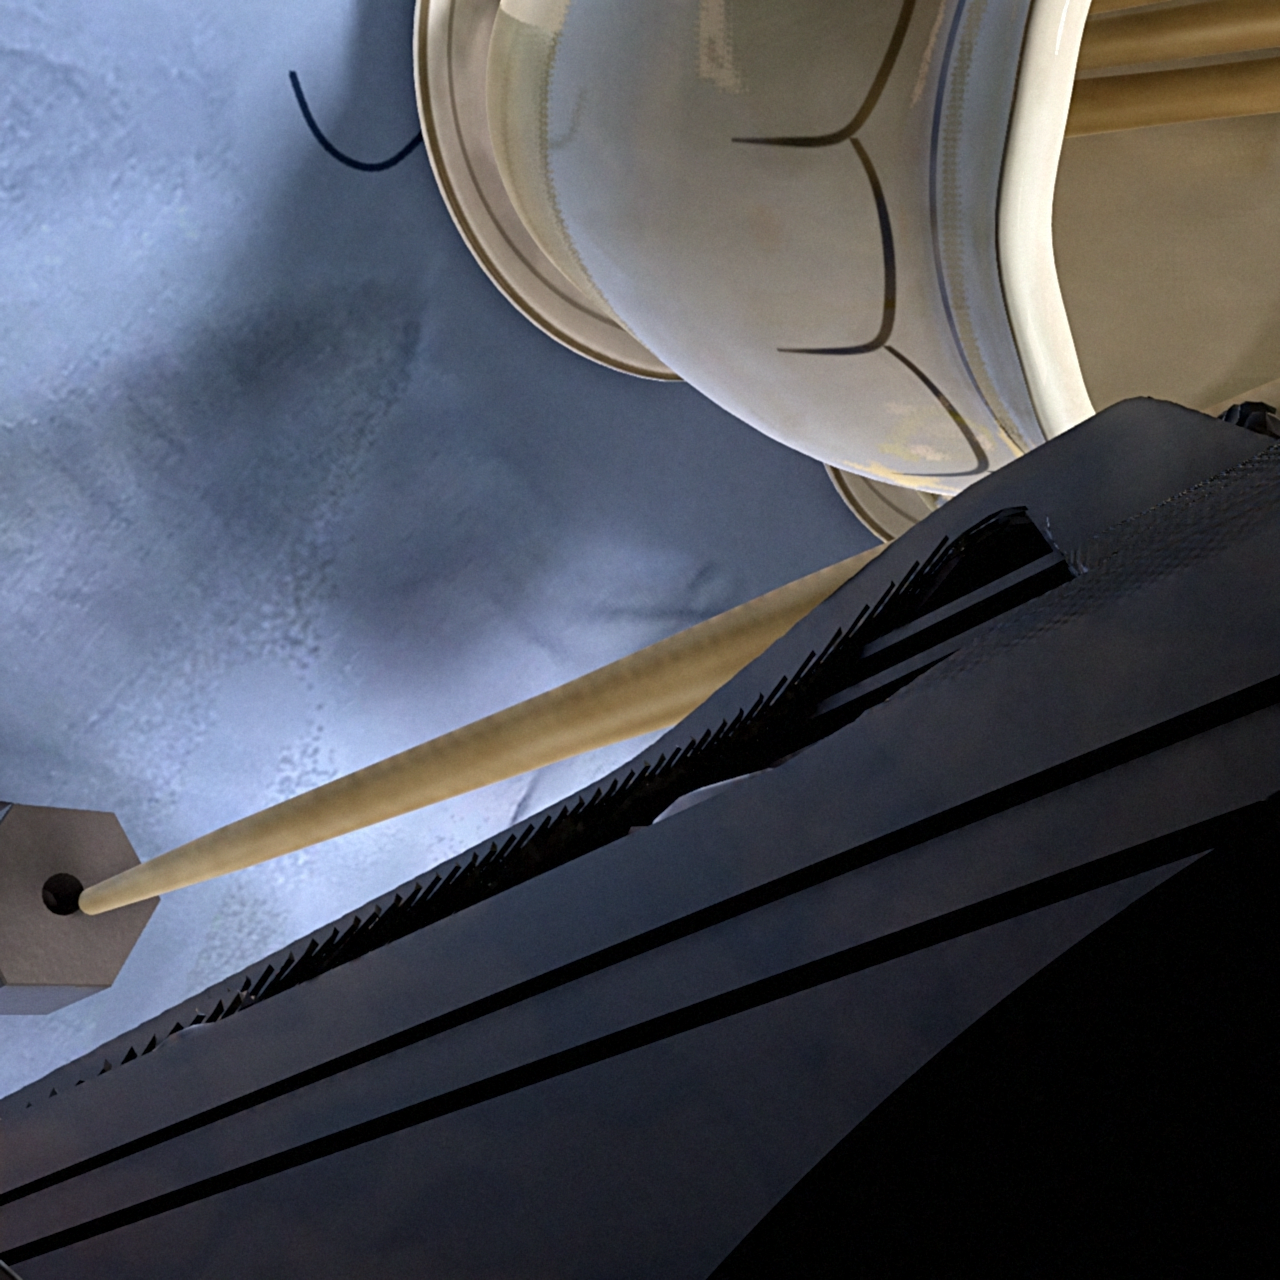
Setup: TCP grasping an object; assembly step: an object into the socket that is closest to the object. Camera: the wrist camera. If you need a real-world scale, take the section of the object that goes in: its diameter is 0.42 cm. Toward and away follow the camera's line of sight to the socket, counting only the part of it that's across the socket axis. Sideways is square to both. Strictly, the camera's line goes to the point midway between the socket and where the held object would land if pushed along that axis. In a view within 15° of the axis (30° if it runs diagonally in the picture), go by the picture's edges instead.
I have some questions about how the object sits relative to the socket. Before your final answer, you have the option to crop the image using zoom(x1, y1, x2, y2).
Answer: zoom(0, 810, 190, 1000)
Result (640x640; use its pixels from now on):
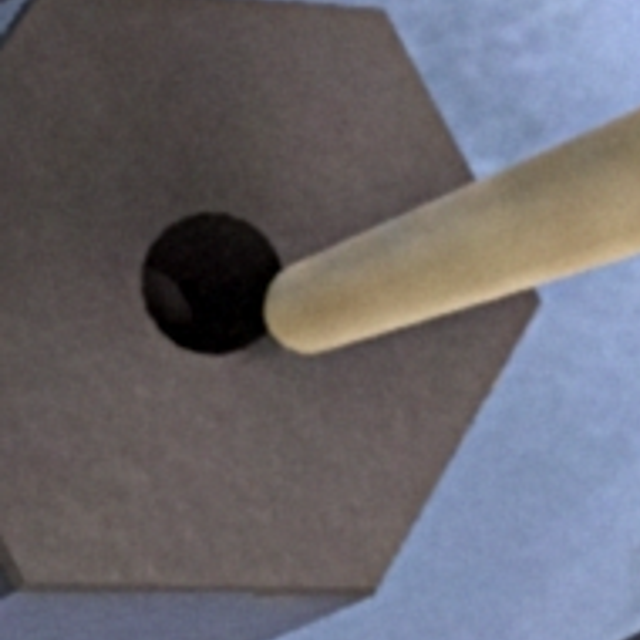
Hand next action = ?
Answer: Swing the object's tail end 3° up in the image and 5° away from the camera, pivoting on its leading end. Move the object 3 mm up in the image. Then guide it straight in.
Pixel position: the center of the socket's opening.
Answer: [213, 283]
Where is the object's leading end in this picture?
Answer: [297, 312]
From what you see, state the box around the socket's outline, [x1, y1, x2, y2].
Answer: [140, 212, 284, 355]
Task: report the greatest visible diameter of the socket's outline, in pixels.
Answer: 146
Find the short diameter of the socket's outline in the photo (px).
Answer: 141
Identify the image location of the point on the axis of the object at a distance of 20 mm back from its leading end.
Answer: [473, 245]
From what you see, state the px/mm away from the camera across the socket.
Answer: 22.0
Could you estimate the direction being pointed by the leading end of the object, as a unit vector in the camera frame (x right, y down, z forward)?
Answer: [-0.63, 0.26, 0.73]
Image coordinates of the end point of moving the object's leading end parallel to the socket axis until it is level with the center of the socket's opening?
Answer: [247, 339]
